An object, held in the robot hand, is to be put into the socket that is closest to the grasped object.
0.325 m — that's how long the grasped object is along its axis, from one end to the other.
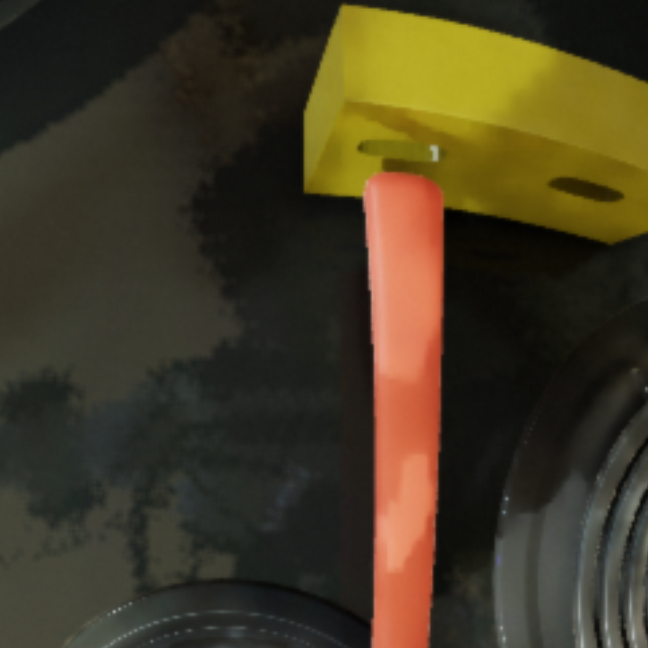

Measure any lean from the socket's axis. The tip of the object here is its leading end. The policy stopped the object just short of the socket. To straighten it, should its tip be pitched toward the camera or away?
Its tip should be pitched toward the camera.
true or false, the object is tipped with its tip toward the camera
false
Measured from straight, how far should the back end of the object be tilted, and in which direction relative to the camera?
3.5°, away from the camera
